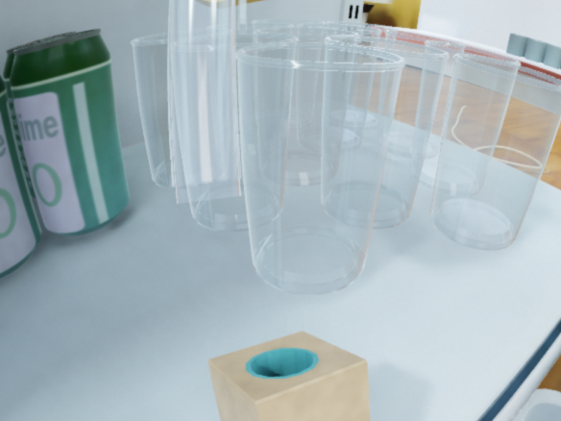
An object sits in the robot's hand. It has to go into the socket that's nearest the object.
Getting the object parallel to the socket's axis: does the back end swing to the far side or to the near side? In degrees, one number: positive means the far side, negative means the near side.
0
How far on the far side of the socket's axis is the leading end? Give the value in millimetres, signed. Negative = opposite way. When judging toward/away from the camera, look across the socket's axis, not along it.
-2.6
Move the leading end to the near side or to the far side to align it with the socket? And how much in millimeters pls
2.6 mm to the far side
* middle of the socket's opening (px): (281, 362)
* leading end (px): (208, 199)
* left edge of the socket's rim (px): (249, 367)
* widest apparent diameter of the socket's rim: 64 px
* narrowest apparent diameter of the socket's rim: 26 px
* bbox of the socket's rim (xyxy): [250, 349, 313, 376]
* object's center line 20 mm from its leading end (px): (202, 83)
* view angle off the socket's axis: 66 deg
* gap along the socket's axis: 31.9 mm
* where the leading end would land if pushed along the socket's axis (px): (233, 375)
